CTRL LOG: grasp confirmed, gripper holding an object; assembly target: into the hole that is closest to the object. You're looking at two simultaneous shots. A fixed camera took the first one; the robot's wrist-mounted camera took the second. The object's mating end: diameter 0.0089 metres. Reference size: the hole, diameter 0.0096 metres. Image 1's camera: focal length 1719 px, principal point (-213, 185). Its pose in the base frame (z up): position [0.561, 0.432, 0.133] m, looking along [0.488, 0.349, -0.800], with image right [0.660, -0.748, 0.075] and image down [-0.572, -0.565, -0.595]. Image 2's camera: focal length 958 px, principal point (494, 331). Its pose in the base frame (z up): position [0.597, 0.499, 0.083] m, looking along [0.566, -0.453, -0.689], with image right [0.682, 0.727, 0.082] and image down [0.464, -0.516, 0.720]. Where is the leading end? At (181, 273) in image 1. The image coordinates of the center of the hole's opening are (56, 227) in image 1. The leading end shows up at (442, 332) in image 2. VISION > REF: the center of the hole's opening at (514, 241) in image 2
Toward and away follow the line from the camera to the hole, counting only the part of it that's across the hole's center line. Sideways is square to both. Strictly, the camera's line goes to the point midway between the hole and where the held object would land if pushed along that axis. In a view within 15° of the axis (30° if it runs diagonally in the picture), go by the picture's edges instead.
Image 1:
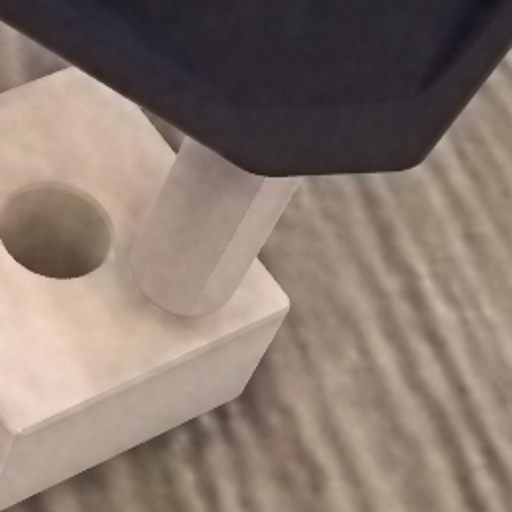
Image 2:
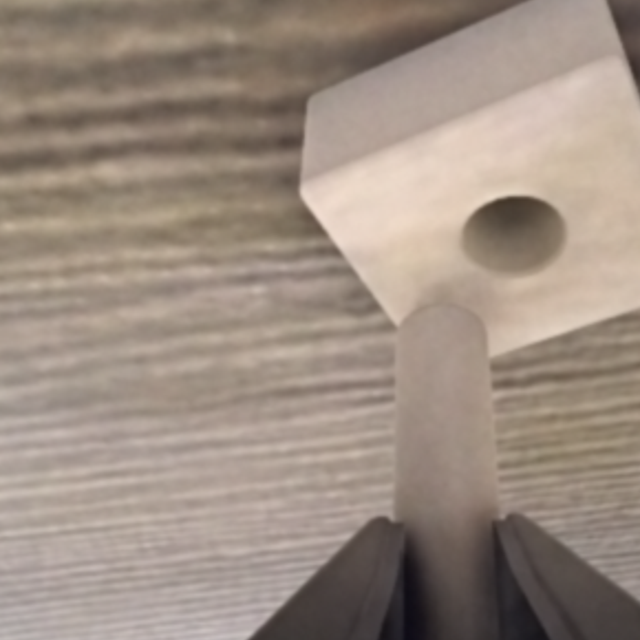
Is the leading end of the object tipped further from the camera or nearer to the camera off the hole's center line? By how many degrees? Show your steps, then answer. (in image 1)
Leading end at (181, 273)
10 mm back along its center line: (217, 204)
If it were straight, that would be at (215, 201)
The difference has a component of 2.3 px nearer to the camera
At about 9.98 px/mm, that's 2.3 / 9.98 = 0.2 mm
Its rear end leans asin(0.2 / 10) = 1° that way, so its leading end points further from the camera
So: Further, 1 degree

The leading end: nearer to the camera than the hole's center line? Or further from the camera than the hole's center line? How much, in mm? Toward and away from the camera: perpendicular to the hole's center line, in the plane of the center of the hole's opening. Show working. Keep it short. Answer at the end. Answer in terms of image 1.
Image 1: leading end at (181, 273), hole at (56, 227)
Image 2: leading end at (442, 332), hole at (514, 241)
Let g be the gap along the axis, d the offset away from image 1's camera, and s the offset to the right in image 1
s ≈ 10.9 mm
In image 1 it looks -0.3 mm out along the axis: 0.61 g + 0.79 d - 0.05 s = -0.3
In image 2 it looks -8.2 mm across the axis (right is positive): 0.8 d - 0.6 s = -8.2
Solving: g = 3.1 mm, d = -2.1 mm
So: Nearer, 2.1 mm
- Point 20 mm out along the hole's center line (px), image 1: (109, 75)
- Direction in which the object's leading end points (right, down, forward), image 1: [-0.09, 0.57, 0.82]
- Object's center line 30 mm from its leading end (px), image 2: (446, 621)
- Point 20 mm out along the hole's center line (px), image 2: (538, 406)
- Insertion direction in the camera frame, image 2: [-0.08, -0.72, 0.69]
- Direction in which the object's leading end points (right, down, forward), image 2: [-0.05, -0.73, 0.68]
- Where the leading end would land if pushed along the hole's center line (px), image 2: (440, 309)
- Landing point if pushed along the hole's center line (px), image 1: (171, 295)
